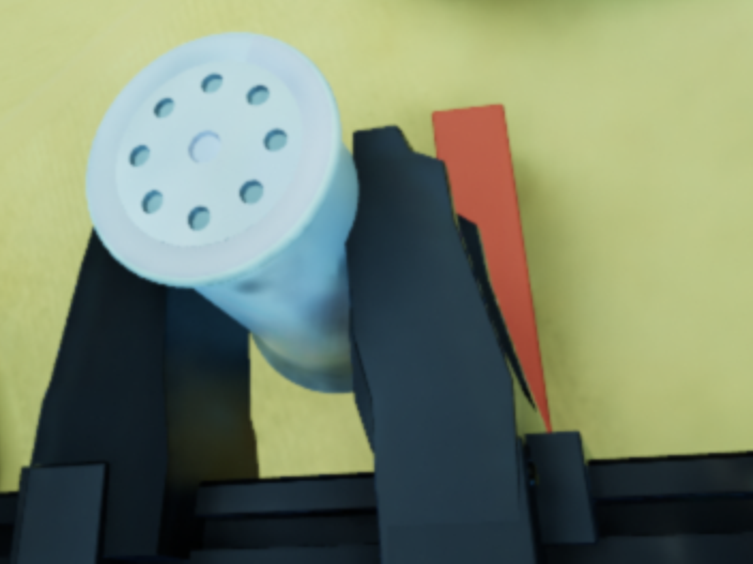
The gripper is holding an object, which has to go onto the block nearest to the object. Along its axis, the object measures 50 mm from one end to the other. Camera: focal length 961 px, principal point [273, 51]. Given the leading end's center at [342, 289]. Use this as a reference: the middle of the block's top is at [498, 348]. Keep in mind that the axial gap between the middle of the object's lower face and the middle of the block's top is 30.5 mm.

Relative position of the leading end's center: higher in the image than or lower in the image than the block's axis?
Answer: Higher

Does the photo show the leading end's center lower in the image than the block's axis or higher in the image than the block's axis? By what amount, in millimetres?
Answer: Higher, 6 mm

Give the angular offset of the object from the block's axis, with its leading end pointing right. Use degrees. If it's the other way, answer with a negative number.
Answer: 7

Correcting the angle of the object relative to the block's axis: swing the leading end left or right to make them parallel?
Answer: Left

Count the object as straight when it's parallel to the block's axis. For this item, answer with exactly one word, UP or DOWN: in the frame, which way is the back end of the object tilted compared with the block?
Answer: UP

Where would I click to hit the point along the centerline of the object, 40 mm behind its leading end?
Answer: [239, 183]

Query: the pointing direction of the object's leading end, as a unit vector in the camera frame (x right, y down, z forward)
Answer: [0.35, 0.50, 0.79]

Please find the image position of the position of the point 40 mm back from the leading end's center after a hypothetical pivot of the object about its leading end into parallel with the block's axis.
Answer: [282, 231]

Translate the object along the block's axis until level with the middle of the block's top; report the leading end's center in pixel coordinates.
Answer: [370, 317]
